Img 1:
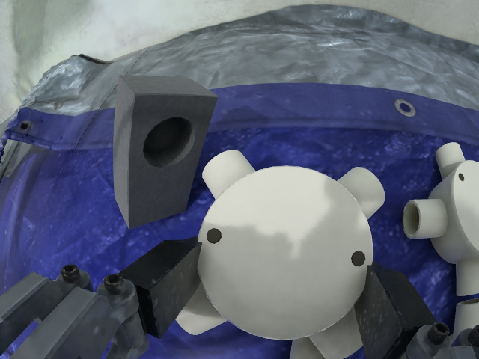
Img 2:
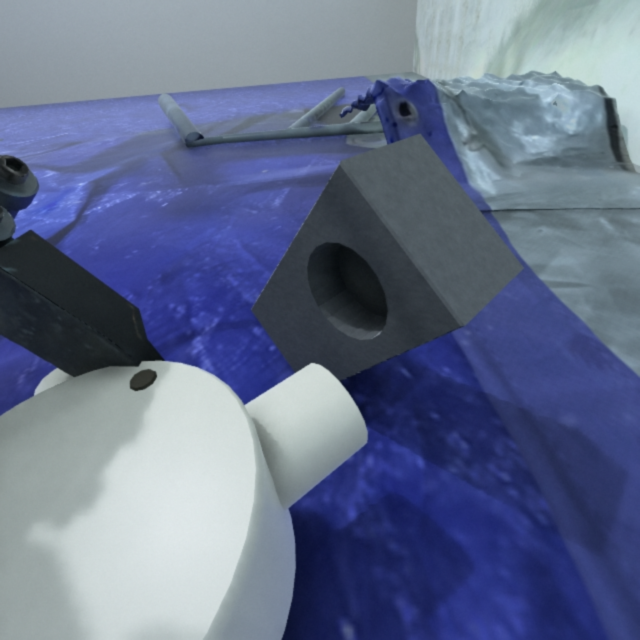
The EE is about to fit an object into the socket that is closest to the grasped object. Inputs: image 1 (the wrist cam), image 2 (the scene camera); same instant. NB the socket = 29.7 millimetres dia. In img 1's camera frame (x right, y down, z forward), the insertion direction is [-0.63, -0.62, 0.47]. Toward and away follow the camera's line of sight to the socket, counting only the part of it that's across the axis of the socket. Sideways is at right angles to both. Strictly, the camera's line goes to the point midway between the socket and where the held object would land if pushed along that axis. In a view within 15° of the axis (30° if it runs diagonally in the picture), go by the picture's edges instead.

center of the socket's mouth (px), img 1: (170, 143)
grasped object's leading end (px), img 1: (222, 166)
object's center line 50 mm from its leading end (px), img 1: (278, 245)
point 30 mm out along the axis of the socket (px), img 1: (201, 180)
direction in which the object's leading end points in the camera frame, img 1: [-0.53, -0.74, 0.42]
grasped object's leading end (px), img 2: (336, 402)
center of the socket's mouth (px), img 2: (343, 293)
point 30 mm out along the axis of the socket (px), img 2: (257, 348)
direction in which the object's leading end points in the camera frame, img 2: [0.80, -0.47, 0.38]
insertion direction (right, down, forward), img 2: [0.71, -0.47, 0.52]
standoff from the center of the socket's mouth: 18.9 mm
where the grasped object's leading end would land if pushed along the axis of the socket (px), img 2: (381, 363)
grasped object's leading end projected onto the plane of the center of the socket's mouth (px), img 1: (203, 147)

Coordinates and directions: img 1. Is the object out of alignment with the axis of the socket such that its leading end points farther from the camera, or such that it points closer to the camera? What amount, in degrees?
closer, 4°

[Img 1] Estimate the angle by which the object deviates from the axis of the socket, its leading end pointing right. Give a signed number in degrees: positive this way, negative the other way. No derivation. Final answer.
9

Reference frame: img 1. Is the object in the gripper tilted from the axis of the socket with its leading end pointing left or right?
right

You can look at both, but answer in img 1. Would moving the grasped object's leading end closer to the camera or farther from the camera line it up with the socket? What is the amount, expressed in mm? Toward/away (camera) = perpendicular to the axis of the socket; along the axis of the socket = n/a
closer, 19.9 mm

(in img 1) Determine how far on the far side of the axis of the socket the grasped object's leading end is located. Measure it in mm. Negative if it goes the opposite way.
19.9

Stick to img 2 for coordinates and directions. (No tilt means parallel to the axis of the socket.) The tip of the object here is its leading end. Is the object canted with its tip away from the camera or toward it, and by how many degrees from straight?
Tip toward the camera, 9°

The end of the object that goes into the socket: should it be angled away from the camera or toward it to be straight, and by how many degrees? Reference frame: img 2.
Away from the camera, 9°
